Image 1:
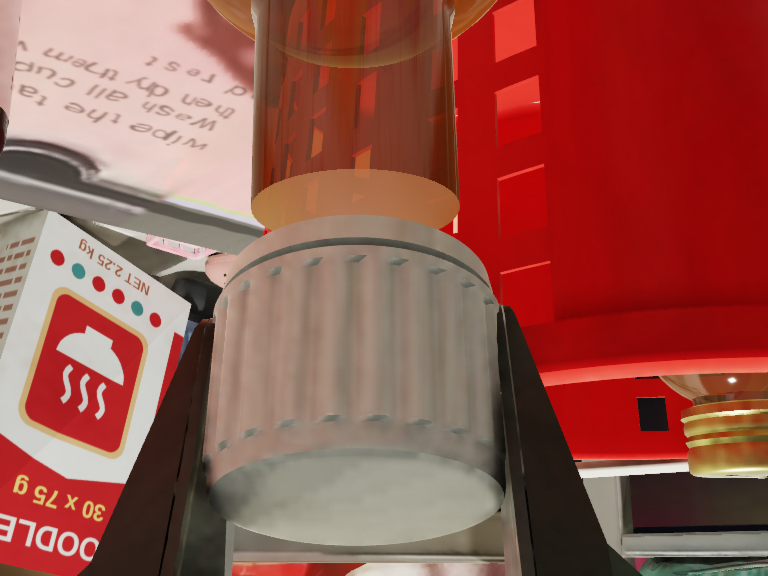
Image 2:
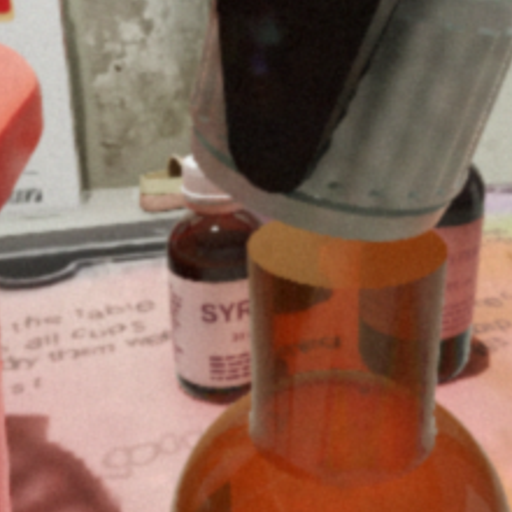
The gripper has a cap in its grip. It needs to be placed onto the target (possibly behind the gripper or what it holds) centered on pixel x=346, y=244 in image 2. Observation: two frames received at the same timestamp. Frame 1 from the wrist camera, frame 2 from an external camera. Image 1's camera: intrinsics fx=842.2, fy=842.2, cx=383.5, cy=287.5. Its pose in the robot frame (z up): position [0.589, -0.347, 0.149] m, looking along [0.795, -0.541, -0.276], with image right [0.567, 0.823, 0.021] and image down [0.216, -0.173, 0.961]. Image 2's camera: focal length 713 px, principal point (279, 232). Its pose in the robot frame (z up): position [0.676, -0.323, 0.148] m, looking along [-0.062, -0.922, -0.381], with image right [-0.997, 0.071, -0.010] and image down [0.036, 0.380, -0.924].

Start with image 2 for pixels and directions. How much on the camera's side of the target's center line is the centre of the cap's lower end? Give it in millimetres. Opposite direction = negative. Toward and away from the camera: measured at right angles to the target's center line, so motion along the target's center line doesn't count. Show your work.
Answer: Image 2: leading end at (317, 171), target at (346, 244)
Image 1: leading end at (358, 292), target at (355, 211)
Let g be the gap along the axis, d the offset away from image 2's camera, and s the offset to the right in image 2
s ≈ -3.6 mm
In image 2 it looks 8.5 mm out along the axis: 0.92 g + 0.4 d + 0.01 s = 8.5
In image 1 it looks 0.2 mm across the axis (right is positive): -0.88 d - 0.47 s = 0.2
Solving: g = 8.5 mm, d = 1.7 mm
=> -1.7

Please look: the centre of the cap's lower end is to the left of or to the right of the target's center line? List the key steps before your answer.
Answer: Leading end at (317, 171), target at (346, 244)
Gap along the axis ≈ 8.6 mm
Pushed straight on, it lands at (316, 238)
Its miss has a component of 29.8 px to the left
Scale that way ≈ 8.19 px/mm
Offset = 29.8 / 8.19 = 3.6 mm
=> Left

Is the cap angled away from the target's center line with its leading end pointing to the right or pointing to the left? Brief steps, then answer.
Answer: Leading end at (317, 171)
10 mm back along its center line: (341, 93)
If it were straight, that would be at (318, 87)
The difference has a component of 23.0 px to the right
At about 8.87 px/mm, that's 23.0 / 8.87 = 2.6 mm
Its rear end leans asin(2.6 / 10) = 15° that way, so its leading end points to the left
=> Left

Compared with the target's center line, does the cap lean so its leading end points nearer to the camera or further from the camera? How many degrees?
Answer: 7 deg further
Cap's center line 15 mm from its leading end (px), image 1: (357, 410)
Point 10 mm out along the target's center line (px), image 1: (356, 294)
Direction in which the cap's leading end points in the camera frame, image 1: [-0.01, -0.84, 0.54]
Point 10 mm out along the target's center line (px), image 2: (348, 164)
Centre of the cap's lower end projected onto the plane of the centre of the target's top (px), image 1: (357, 223)
